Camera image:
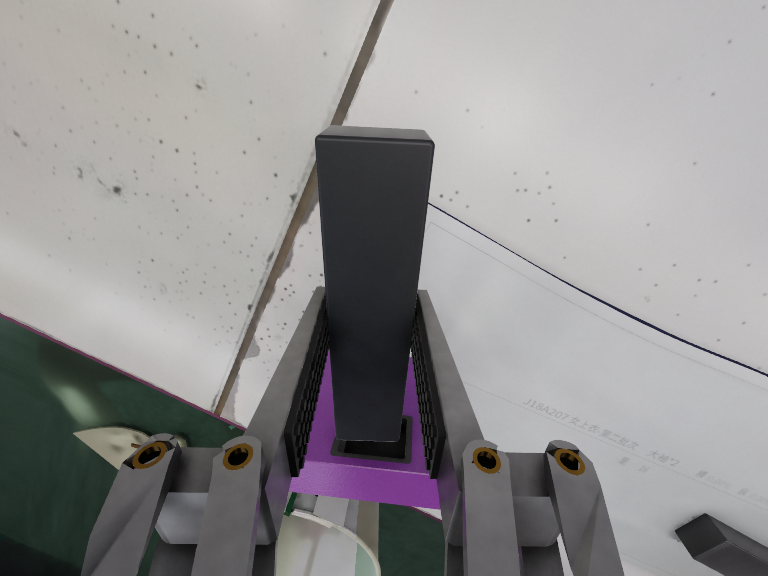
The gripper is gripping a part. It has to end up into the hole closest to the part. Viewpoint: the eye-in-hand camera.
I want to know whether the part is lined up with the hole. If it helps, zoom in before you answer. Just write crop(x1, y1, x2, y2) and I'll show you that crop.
crop(70, 160, 480, 570)
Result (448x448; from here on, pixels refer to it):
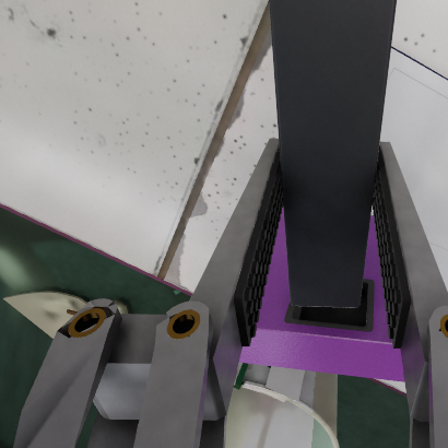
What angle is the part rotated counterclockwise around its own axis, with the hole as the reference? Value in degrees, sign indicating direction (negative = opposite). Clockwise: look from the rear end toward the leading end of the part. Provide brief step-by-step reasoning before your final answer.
Across its leading end, its midline runs from [293, 284] to [359, 286]
Matched to the hole, that would run from [293, 281] to [359, 289]
So it's rolled about 6° counterclockwise
Answer: 6
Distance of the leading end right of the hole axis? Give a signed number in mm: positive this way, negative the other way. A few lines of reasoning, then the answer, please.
Leading end at [326, 285], hole at [332, 299]
Gap along the axis ≈ 18.2 mm
Pushed straight in, it lands at [326, 310]
Its miss has a component of 5.9 px left
Scale that way ≈ 1.79 px/mm
Offset = 5.9 / 1.79 = 3.3 mm
Answer: -3.3
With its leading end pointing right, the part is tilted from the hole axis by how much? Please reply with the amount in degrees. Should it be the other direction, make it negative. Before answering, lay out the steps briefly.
Leading end at [326, 285]
50 mm back along its center line: [328, 217]
If it were straight, that would be at [326, 205]
The difference has a component of 1.9 px right
At about 2.16 px/mm, that's 1.9 / 2.16 = 0.9 mm
Its rear end leans asin(0.9 / 50) = 1° that way, so its leading end points left
Answer: -1
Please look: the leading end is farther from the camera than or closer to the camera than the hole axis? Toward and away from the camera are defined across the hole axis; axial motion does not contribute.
Closer
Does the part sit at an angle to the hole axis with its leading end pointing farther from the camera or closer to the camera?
Farther
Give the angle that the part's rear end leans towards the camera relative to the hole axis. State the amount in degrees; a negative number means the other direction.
10
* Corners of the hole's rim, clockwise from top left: [303, 276], [368, 282], [366, 326], [291, 318]
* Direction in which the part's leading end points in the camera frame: [-0.04, 0.84, 0.55]
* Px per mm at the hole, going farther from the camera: 1.4
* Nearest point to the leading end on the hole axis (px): [332, 275]
